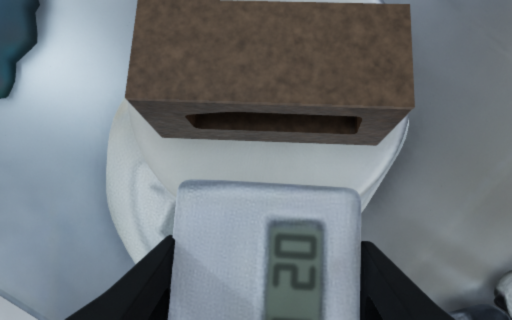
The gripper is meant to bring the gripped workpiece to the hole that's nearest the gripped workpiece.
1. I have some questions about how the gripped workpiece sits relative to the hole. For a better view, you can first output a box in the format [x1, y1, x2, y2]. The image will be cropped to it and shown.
[110, 20, 410, 320]
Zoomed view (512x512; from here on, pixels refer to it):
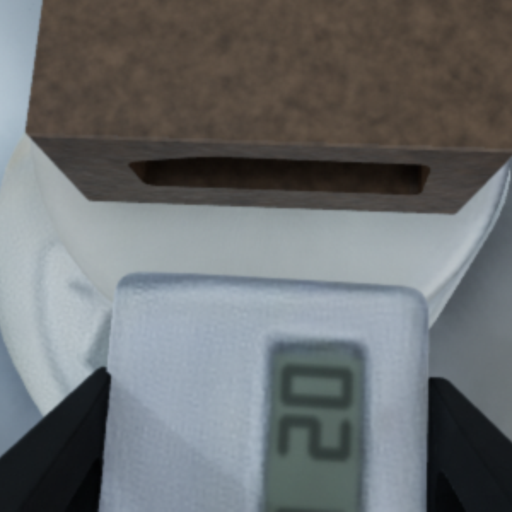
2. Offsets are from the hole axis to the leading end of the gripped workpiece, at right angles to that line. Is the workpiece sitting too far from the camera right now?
No
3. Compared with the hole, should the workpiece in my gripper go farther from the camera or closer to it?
It should go farther from the camera.
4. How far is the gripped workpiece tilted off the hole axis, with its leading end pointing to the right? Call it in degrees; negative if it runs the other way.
+1
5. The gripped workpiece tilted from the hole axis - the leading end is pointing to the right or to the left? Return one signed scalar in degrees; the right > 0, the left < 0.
+1
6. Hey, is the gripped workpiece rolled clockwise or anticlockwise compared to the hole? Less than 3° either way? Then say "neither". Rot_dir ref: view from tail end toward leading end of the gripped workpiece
neither
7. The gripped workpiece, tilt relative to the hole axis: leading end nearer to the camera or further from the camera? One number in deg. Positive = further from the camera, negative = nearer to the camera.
-3
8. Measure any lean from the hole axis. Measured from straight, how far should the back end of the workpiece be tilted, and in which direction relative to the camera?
3°, toward the camera
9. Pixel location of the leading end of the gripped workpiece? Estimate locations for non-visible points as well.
(272, 281)
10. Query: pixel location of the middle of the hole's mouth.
(279, 175)
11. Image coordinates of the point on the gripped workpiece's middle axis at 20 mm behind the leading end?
(266, 399)
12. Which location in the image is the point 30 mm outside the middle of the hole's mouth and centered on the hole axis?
(272, 340)
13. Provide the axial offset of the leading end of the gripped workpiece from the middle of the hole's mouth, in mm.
20
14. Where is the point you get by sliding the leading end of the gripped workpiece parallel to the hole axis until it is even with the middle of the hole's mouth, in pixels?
(277, 172)
